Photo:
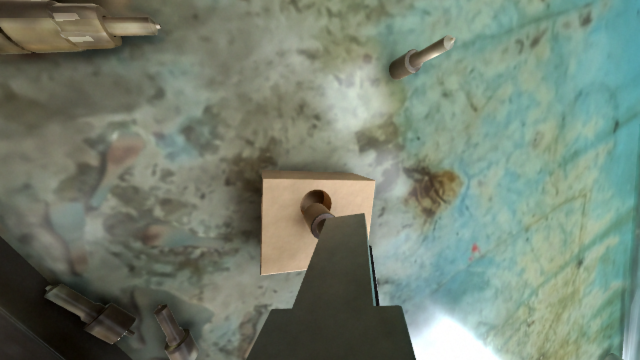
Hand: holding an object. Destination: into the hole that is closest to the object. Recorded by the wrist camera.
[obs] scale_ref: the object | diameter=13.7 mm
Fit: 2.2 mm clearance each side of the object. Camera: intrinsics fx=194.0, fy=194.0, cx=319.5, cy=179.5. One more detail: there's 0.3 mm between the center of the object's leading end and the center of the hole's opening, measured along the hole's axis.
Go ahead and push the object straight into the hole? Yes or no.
No. Move the object 5.4 mm toward the top of the picture. Then push it straight in.

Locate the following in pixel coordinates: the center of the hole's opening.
x=316, y=205

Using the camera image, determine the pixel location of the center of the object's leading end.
x=315, y=214

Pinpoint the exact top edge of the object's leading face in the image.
x=315, y=202

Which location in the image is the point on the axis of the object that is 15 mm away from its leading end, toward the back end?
x=323, y=225

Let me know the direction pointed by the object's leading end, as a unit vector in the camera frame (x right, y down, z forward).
[-0.29, -0.17, 0.94]
